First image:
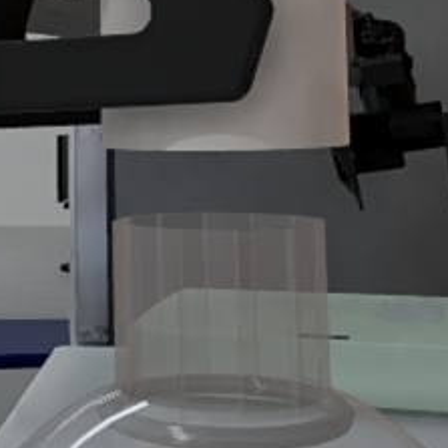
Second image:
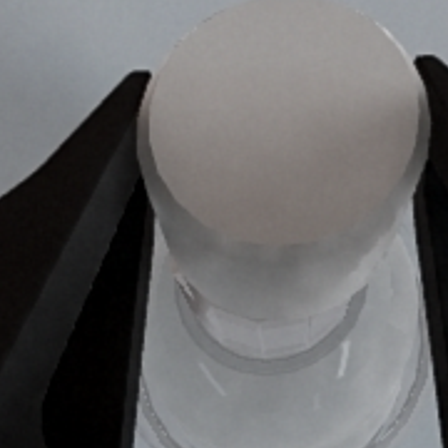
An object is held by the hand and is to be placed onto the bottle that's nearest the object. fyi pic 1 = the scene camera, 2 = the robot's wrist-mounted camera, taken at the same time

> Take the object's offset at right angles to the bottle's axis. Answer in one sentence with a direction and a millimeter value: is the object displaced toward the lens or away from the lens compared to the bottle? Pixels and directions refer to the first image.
It is displaced 3.2 mm toward the lens.

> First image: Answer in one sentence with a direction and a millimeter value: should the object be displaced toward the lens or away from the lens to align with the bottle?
It should be displaced 3.2 mm away from the lens.

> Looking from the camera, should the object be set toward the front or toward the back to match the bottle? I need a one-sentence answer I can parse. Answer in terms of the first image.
It should be set toward the back.

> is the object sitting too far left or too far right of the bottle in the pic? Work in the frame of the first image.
too far right
